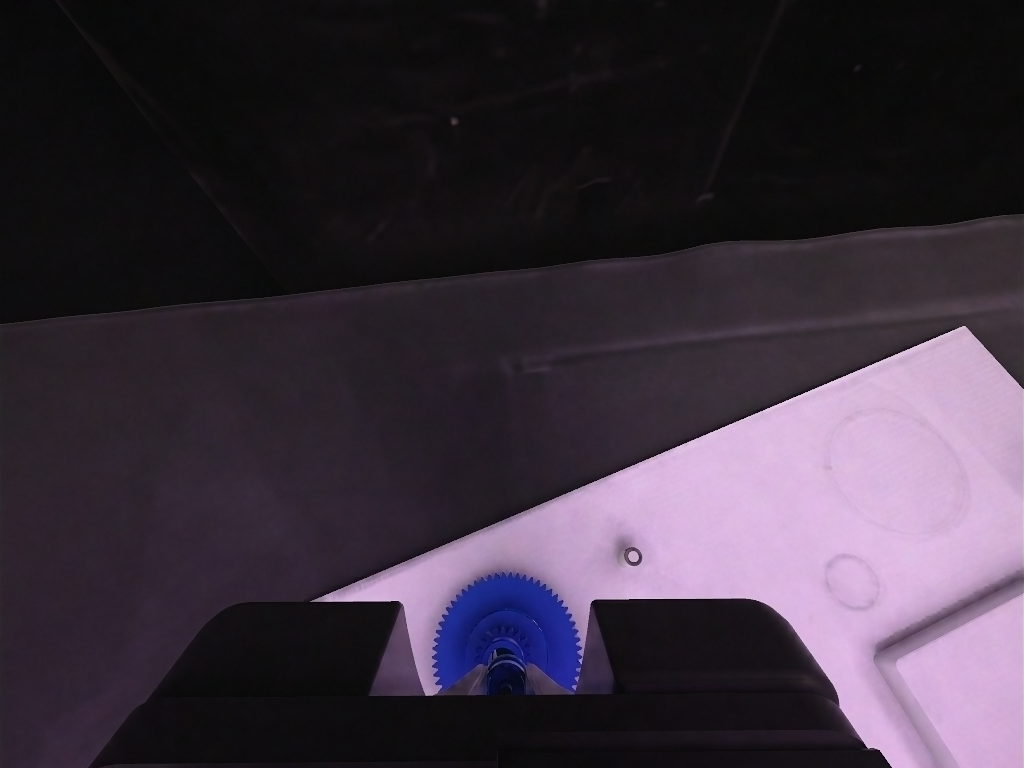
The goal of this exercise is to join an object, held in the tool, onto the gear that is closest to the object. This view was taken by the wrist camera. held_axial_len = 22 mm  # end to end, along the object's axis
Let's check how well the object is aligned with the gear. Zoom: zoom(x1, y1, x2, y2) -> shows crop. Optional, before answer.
zoom(440, 600, 580, 740)
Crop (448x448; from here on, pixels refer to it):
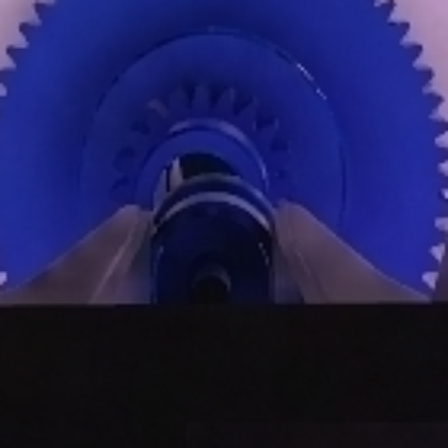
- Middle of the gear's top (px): (199, 204)
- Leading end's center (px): (214, 256)
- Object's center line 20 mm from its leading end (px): (211, 296)
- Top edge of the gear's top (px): (199, 125)
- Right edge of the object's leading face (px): (286, 256)
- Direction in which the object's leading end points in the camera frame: [0.00, 0.40, 0.92]
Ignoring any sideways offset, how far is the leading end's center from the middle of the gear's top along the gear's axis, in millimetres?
Can't tell exactly from nearly end-on: roughly 5 to 26 mm. A look from the side would settle it.
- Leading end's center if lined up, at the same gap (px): (192, 226)
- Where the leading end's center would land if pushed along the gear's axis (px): (218, 231)
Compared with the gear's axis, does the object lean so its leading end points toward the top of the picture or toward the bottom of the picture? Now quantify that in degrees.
0°
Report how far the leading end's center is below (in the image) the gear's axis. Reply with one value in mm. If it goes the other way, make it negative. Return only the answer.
3
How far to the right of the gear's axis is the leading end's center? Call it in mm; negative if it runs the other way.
2
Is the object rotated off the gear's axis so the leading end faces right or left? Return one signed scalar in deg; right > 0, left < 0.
-1
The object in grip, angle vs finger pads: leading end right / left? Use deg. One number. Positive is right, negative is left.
0
